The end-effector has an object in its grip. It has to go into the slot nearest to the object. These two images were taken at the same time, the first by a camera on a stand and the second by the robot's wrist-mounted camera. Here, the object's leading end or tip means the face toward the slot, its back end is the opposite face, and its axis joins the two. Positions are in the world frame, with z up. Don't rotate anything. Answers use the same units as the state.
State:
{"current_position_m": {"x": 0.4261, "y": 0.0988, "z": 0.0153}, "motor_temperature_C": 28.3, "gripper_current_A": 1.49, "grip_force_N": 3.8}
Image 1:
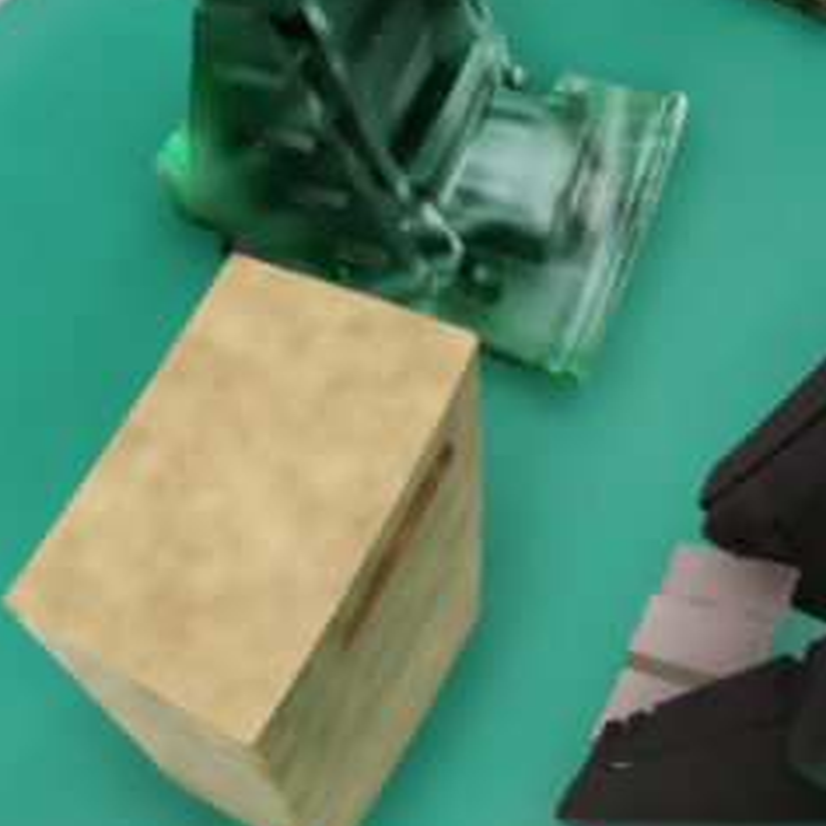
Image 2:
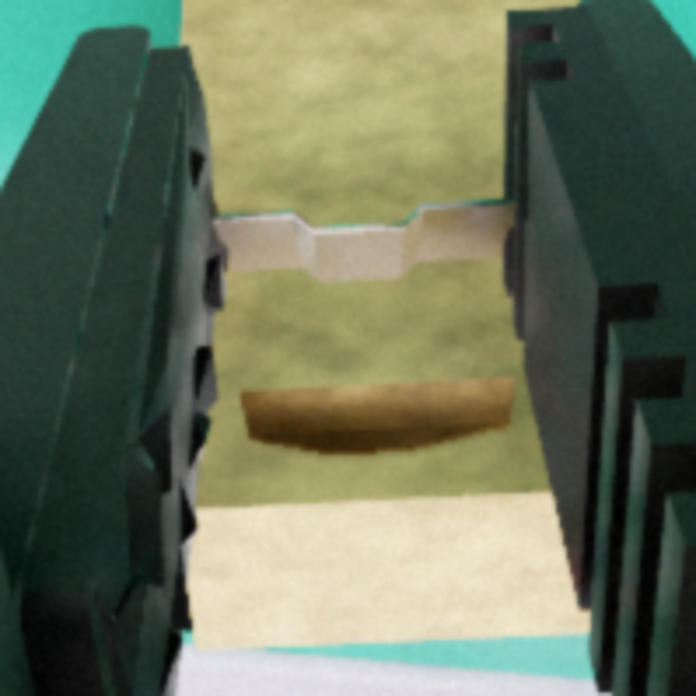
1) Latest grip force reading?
3.8 N

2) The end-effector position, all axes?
{"x": 0.4261, "y": 0.0988, "z": 0.0153}
